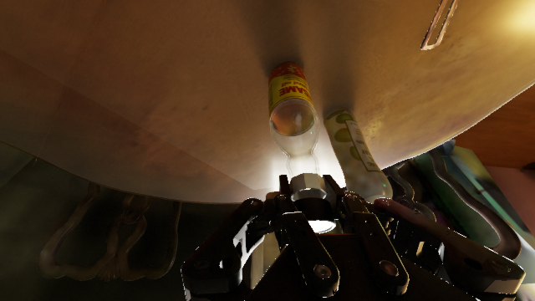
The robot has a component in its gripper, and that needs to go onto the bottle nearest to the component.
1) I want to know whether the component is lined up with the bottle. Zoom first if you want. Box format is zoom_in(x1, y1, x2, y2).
zoom_in(250, 160, 350, 260)
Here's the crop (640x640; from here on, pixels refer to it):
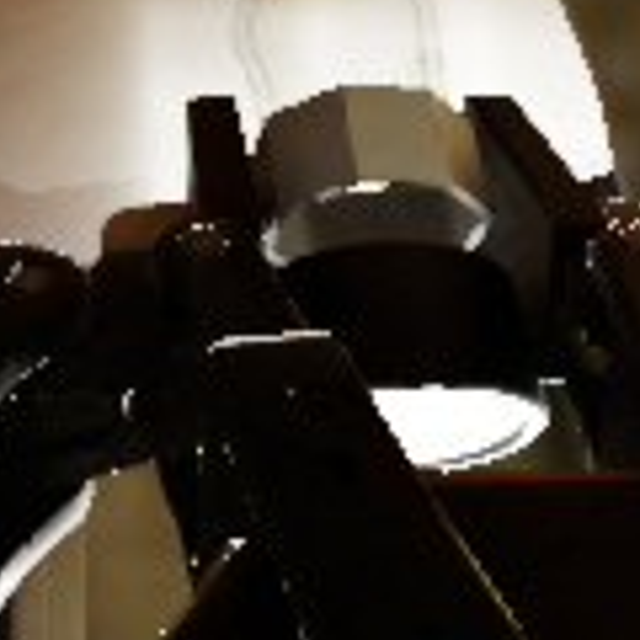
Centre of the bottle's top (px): (375, 235)
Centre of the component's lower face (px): (371, 298)
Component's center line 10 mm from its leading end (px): (385, 377)
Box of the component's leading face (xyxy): [234, 236, 511, 350]
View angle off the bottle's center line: 63.9 degrees
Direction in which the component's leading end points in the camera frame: [-0.02, -0.76, 0.65]
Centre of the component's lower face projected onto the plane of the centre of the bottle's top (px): (363, 249)
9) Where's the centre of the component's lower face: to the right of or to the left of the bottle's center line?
Left
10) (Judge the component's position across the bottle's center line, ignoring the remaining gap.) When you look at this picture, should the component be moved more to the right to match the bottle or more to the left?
right
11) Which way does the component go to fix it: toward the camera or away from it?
Toward the camera, 4 mm.
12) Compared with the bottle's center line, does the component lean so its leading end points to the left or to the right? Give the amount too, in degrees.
0.2 degrees right
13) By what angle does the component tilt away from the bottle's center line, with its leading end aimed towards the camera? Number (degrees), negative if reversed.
1.0
